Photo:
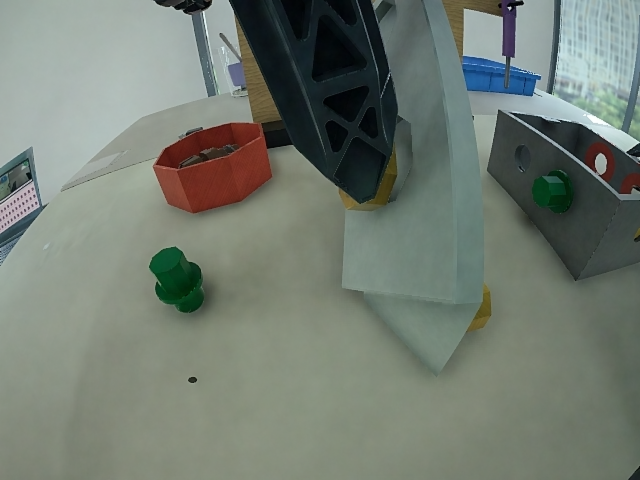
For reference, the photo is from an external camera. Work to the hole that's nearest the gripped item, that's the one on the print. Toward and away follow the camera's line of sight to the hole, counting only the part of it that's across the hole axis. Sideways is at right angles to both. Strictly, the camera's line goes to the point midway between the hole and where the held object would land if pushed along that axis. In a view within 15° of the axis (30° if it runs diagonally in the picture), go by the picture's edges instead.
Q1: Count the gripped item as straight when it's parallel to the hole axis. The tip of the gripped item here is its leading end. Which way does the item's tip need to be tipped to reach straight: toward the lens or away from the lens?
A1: Away from the lens, by 2°.
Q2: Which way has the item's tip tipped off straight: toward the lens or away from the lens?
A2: Toward the lens, by 2°.
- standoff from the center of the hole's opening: 1.6 mm
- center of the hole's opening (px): [384, 159]
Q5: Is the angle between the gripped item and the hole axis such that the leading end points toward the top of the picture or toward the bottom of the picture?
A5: up
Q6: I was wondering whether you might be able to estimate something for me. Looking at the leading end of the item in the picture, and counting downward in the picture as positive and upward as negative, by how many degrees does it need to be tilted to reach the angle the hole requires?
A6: +5°
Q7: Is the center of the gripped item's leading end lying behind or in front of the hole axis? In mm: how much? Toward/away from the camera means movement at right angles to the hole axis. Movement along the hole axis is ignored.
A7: 0.1 mm behind
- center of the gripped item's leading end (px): [377, 171]
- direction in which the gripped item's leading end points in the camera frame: [0.96, 0.03, 0.27]
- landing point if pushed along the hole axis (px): [381, 172]
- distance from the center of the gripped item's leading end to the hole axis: 4.6 mm
